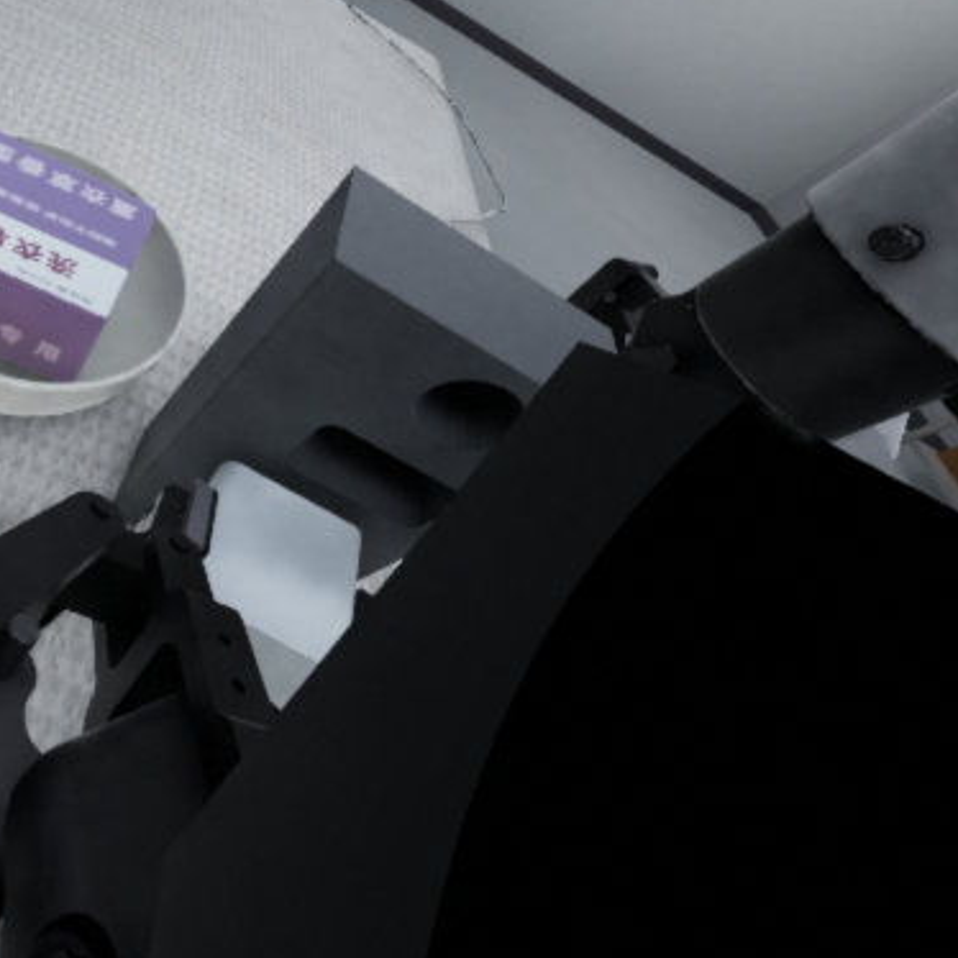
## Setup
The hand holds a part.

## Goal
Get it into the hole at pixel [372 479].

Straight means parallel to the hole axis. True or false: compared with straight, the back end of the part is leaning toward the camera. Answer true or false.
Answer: true
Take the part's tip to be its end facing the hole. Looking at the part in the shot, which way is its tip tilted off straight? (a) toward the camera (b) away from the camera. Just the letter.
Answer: b
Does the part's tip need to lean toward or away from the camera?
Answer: It needs to lean toward the camera.
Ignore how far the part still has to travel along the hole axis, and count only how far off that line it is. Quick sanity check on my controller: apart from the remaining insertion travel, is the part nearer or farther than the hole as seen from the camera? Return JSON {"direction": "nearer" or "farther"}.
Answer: {"direction": "farther"}
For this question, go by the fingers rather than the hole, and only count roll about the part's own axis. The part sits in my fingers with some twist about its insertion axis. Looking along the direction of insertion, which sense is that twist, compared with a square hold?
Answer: Counterclockwise
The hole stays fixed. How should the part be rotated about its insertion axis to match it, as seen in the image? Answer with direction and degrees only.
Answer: clockwise 7.4 degrees
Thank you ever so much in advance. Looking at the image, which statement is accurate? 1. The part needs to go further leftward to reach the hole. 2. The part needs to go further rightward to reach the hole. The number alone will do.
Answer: 2
